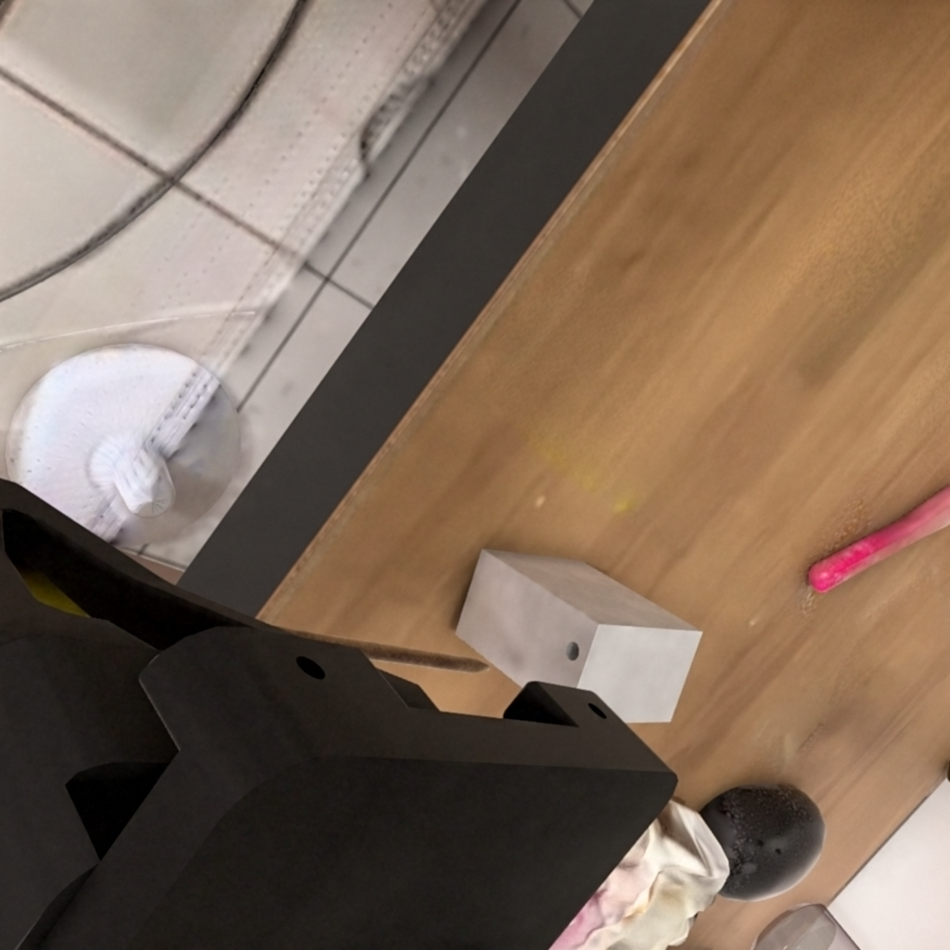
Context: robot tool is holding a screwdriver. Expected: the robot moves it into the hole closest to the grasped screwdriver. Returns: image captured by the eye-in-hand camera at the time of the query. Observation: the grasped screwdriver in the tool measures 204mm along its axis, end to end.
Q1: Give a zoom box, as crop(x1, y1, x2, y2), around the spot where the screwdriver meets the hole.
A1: crop(350, 560, 590, 800)
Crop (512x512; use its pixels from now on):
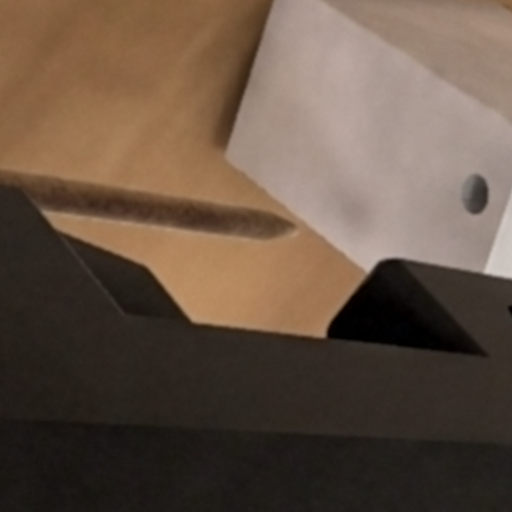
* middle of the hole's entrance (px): [475, 194]
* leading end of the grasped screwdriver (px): [294, 229]
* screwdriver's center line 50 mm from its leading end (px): [65, 193]
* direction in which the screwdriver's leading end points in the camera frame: [0.52, 0.24, 0.82]
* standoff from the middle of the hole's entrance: 23.9 mm
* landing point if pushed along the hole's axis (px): [427, 233]
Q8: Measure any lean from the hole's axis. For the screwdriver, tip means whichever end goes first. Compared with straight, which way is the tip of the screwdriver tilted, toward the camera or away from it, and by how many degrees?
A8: Away from the camera, 20°
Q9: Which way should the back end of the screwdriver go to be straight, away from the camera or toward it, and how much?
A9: Away from the camera, 20 degrees.
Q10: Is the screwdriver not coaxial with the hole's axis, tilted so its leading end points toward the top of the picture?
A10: no
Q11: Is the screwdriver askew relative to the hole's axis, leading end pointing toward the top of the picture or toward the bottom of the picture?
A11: down
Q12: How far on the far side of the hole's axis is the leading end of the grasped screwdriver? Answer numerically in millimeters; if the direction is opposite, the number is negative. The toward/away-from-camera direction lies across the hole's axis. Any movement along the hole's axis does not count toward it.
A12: 9.2
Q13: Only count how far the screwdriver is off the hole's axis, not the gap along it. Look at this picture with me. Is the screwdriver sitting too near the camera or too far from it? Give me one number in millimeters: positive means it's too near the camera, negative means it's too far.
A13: -9.2 mm
